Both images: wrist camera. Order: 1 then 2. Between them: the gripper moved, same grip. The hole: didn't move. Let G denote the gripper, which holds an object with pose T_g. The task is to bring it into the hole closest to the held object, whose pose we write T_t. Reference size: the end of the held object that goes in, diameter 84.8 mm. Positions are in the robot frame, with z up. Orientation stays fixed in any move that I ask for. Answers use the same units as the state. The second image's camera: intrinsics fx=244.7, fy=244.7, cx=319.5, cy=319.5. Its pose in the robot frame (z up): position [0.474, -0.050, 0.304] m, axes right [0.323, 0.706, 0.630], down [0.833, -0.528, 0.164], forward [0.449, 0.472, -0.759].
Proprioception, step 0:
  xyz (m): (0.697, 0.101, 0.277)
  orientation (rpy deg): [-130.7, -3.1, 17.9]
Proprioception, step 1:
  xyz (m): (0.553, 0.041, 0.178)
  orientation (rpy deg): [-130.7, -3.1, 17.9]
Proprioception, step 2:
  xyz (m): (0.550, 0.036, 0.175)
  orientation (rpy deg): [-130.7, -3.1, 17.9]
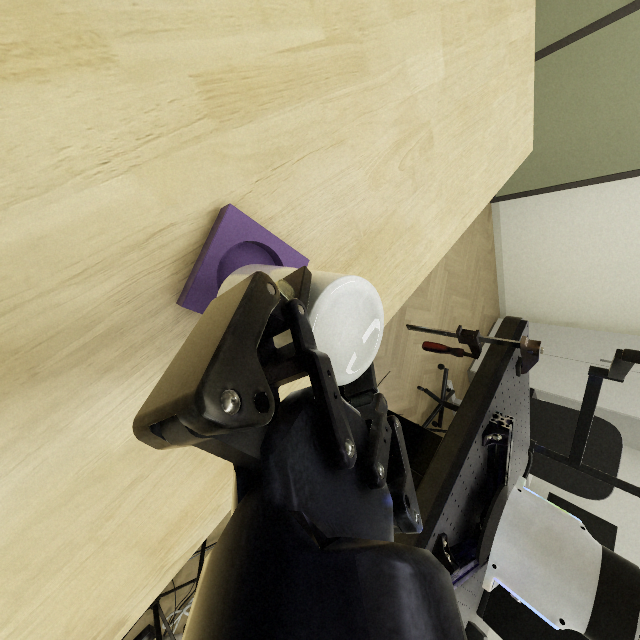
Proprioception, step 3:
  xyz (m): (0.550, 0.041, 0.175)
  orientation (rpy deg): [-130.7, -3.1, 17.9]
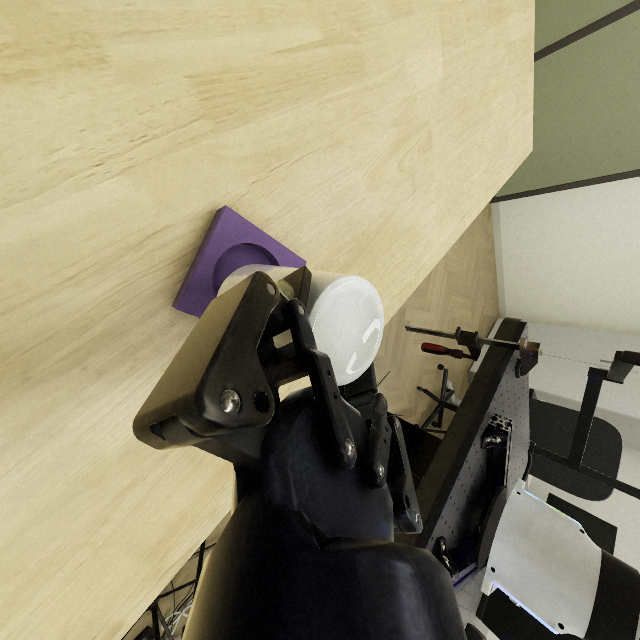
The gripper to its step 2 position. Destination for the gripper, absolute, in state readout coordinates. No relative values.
(0.550, 0.036, 0.175)
